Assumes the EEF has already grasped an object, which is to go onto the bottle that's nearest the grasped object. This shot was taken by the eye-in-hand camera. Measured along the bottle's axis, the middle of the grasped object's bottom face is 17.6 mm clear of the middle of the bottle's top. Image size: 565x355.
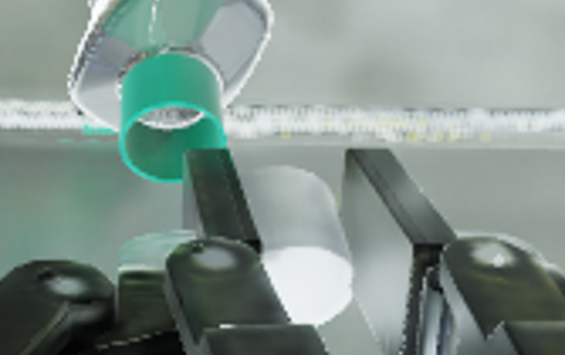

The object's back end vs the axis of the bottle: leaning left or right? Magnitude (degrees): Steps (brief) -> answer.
Leading end at x=267, y=213
10 mm back along its center line: x=278, y=256
If it were straight, that would be at x=273, y=254
The difference has a component of 4.6 px right
At about 6.0 px/mm, that's 4.6 / 6.0 = 0.8 mm
Its back end leans asin(0.8 / 10) = 5° that way, so its leading end points left
Answer: 5° right

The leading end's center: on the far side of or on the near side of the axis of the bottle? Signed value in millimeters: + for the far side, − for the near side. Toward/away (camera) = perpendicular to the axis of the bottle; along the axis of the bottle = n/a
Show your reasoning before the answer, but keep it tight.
Leading end at x=267, y=213, bottle at x=172, y=144
Gap along the axis ≈ 17.6 mm
Pushed straight on, it lands at x=257, y=148
Its miss has a component of 12.8 px to the far side
Scale that way ≈ 3.99 px/mm
Offset = 12.8 / 3.99 = 3.2 mm
Answer: 3.2

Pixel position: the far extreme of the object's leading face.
x=269, y=256

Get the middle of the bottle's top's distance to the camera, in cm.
19.2 cm

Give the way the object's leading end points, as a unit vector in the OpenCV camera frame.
[-0.06, -0.68, 0.73]

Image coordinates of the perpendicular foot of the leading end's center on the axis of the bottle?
x=176, y=209

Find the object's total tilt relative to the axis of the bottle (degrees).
5
